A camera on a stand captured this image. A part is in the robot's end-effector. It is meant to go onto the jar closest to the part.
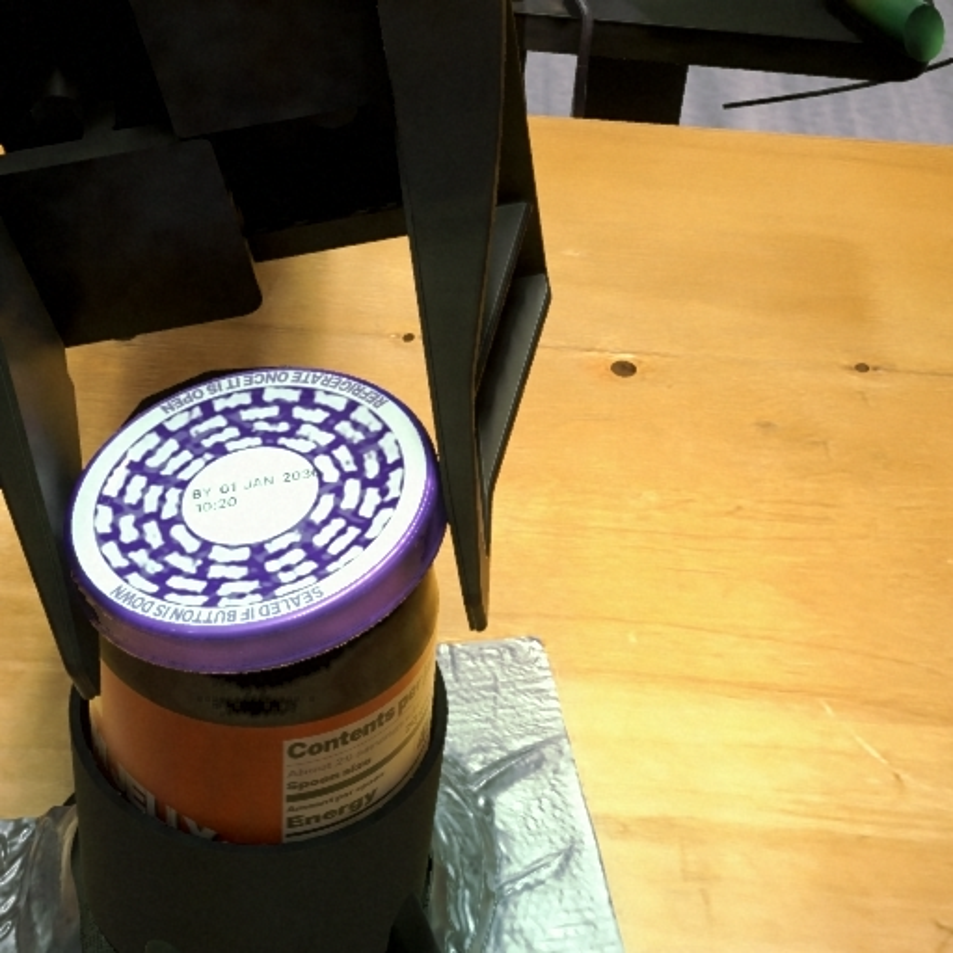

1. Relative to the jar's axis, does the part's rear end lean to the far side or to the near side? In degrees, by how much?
1° to the near side
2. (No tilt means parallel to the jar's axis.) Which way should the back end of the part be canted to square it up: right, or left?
It should be canted right.
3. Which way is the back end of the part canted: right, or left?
It's canted left.
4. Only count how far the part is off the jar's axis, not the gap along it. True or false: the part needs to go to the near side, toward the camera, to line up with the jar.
False
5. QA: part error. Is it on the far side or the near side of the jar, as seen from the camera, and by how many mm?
Near side, 30.4 mm
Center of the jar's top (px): [263, 463]
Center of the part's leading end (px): [260, 527]
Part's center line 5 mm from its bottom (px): [253, 507]
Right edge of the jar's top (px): [421, 463]
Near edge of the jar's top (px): [262, 574]
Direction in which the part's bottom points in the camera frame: [0.14, 0.72, 0.68]
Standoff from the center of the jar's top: 11.7 mm
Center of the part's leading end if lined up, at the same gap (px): [263, 415]
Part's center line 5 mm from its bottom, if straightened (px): [260, 506]
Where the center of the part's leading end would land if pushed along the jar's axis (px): [260, 575]
